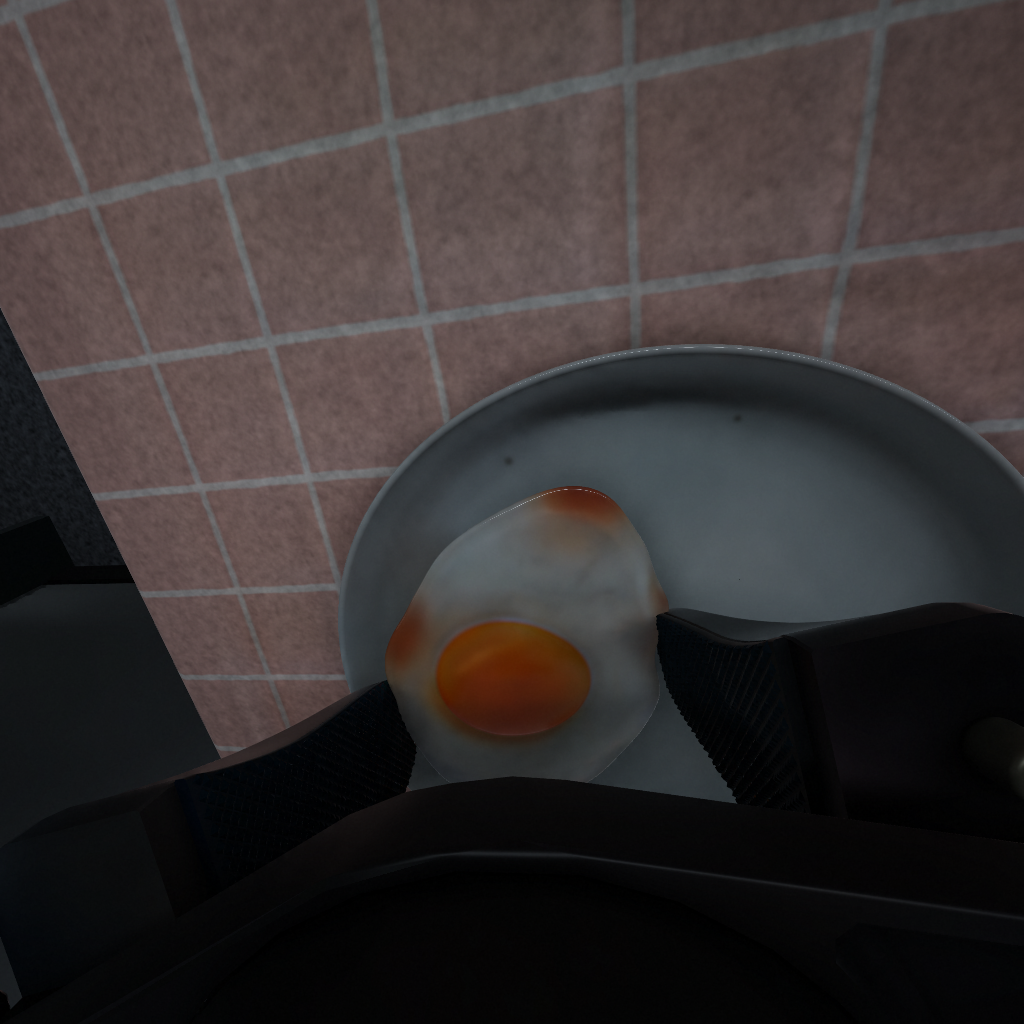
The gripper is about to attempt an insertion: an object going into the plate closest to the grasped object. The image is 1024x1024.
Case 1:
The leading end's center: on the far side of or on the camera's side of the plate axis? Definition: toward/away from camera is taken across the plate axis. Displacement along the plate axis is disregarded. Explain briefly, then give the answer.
Leading end at (529, 670), plate at (653, 702)
Gap along the axis ≈ 8.6 mm
Pushed straight in, it lands at (534, 647)
Its miss has a component of 44.6 px towards the camera
Scale that way ≈ 2.92 px/mm
Offset = 44.6 / 2.92 = 15.3 mm
=> camera's side

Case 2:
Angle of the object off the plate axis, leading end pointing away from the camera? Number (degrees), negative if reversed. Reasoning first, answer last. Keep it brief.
Leading end at (529, 670)
10 mm back along its center line: (533, 699)
If it were straight, that would be at (523, 700)
The difference has a component of 0.3 px towards the camera
At about 3.29 px/mm, that's 0.3 / 3.29 = 0.1 mm
Its back end leans asin(0.1 / 10) = 1° that way, so its leading end points away from the camera
=> 1
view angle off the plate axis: 45°
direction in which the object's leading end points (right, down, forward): [-0.05, -0.38, 0.92]
